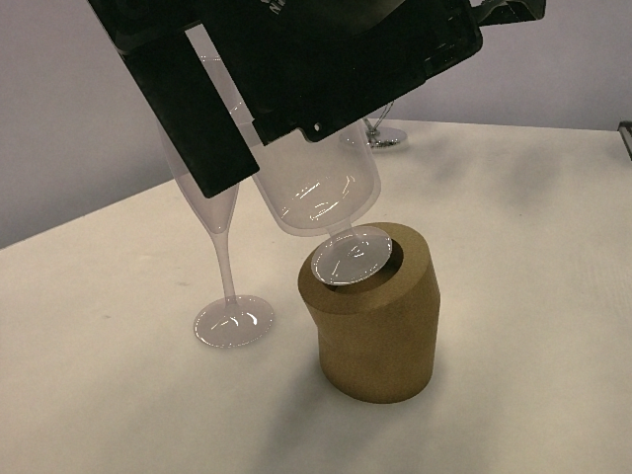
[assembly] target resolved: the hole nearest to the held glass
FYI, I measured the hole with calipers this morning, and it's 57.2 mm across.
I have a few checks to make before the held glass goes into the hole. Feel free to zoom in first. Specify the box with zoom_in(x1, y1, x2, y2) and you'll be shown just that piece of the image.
zoom_in(210, 110, 510, 410)
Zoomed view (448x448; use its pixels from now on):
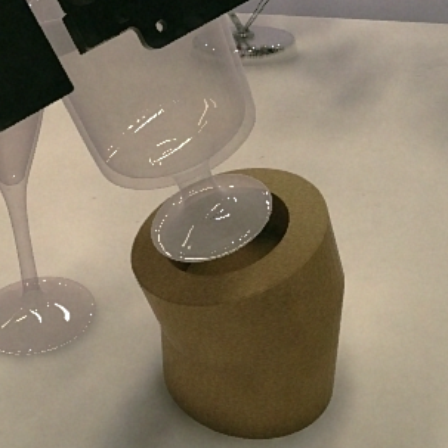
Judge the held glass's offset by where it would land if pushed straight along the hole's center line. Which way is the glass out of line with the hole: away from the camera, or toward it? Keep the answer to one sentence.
It is out of line away from the camera.
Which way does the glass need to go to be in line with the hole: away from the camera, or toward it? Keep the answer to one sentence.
It needs to go toward the camera.
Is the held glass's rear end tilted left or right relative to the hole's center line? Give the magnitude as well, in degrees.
1° left
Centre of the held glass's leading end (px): [211, 219]
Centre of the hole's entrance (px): [224, 228]
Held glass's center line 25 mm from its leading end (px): [193, 175]
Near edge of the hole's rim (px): [240, 269]
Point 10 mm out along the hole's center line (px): [217, 211]
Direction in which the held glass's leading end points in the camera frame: [0.36, 0.77, 0.53]
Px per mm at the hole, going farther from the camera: 1.4
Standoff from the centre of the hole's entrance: 3 mm
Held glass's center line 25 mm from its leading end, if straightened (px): [194, 175]
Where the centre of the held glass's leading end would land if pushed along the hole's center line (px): [213, 223]
